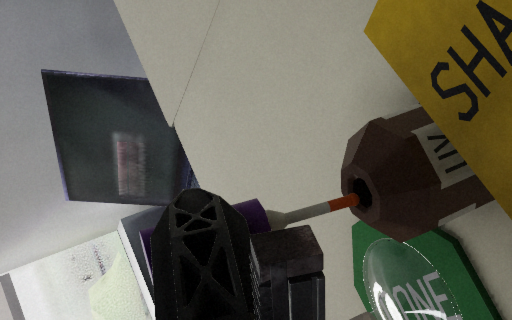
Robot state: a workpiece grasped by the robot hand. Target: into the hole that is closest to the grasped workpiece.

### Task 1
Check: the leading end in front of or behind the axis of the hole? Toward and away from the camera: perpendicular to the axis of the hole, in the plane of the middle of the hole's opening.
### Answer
In front
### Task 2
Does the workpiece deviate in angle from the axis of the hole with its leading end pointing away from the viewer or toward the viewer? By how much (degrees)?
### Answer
8 deg toward
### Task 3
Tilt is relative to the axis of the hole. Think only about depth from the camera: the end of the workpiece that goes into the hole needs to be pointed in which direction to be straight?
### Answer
Away from the camera
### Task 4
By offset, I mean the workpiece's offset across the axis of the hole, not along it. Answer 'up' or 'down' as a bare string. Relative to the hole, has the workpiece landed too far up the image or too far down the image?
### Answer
down
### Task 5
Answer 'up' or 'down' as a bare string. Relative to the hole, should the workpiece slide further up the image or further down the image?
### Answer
up
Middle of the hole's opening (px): (359, 194)
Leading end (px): (358, 198)
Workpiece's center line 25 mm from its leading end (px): (293, 216)
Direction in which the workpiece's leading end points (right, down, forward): [0.94, -0.24, 0.25]
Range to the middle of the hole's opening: 21.3 cm
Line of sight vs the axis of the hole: 59 deg
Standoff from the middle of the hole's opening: 3 mm
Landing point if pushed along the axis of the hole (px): (365, 195)
